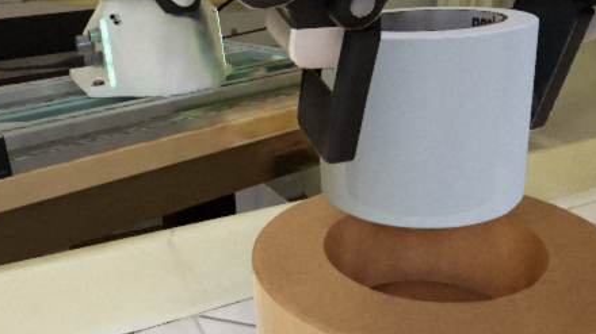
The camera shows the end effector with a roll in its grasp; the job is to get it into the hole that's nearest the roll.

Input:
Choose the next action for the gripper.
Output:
Move the roll 4.0 mm right and 17.3 mm to the near side. Then guide it straight in.
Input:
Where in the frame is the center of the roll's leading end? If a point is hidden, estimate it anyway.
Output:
(418, 185)
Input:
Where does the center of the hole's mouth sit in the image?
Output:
(431, 243)
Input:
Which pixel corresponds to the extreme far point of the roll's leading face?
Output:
(421, 152)
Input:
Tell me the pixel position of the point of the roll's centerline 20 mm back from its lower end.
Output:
(420, 119)
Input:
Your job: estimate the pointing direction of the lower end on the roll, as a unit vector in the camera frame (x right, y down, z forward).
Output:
[0.06, 0.93, 0.36]
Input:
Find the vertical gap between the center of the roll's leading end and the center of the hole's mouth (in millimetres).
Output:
9.9
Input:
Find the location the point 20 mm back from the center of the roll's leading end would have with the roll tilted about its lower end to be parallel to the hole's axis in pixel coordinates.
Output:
(421, 119)
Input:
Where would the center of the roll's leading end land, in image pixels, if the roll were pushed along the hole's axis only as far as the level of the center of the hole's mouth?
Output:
(418, 216)
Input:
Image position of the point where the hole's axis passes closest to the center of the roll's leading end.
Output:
(432, 209)
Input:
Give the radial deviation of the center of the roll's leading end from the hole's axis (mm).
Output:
17.7
